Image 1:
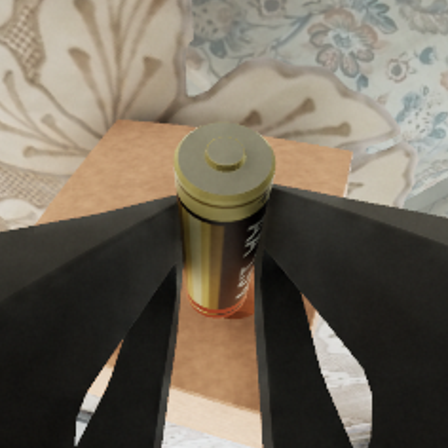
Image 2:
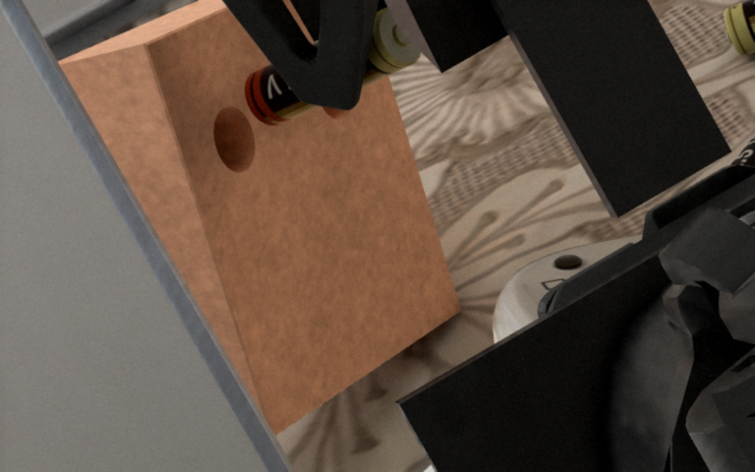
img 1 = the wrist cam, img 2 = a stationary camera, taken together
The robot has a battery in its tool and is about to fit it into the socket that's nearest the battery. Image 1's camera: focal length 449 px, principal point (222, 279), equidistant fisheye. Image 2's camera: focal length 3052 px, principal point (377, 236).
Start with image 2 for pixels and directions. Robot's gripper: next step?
Swing the battery's rear end 8 degrees toward the bottom of the picture and 12 degrees away from the viewer, pivoting on its leading end. Move the battery 7.9 mm toward the bottom of the picture. Then guide it straight in.

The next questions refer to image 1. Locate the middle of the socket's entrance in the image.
(234, 293)

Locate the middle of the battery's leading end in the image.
(216, 290)

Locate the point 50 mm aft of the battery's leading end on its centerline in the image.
(225, 150)

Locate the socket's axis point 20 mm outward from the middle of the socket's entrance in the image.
(229, 243)

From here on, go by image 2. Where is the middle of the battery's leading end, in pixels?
(265, 98)

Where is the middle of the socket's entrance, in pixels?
(234, 139)

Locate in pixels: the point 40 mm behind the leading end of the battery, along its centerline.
(375, 47)

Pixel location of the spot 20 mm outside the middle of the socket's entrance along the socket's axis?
(301, 124)

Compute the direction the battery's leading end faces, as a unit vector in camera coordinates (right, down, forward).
[-0.65, 0.26, 0.71]

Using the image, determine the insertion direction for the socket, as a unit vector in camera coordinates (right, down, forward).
[-0.82, 0.16, 0.56]

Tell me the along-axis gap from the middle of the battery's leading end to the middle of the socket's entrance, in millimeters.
11.4 mm

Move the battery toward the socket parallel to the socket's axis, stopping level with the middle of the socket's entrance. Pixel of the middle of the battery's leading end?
(227, 107)

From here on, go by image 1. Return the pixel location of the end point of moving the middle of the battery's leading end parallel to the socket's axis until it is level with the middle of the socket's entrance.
(220, 316)
